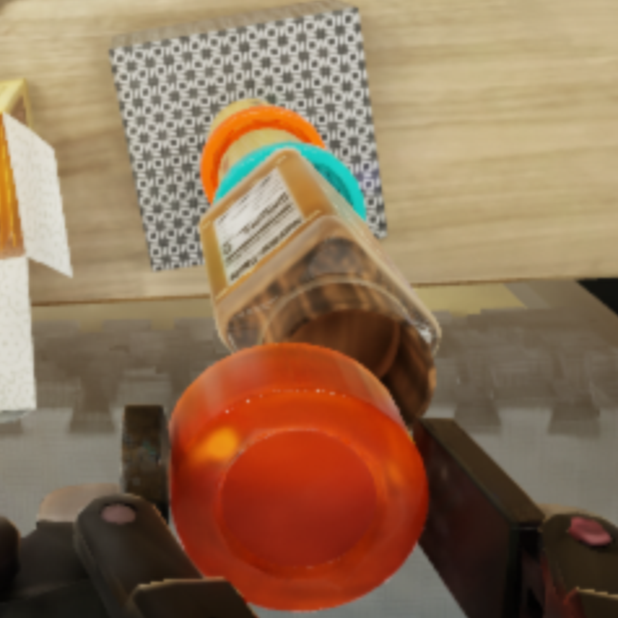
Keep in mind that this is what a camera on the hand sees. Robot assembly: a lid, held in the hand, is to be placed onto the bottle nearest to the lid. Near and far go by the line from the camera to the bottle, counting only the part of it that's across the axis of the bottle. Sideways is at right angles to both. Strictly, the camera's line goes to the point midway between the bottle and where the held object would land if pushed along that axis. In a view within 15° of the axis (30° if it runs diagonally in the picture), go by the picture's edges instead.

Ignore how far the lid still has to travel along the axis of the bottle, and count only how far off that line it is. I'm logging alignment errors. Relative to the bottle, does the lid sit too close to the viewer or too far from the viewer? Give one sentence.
It sits too close to the viewer.
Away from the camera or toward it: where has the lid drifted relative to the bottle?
Toward it
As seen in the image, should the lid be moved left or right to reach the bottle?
Right
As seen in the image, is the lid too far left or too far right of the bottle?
Too far left
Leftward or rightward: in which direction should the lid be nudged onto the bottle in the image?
Rightward
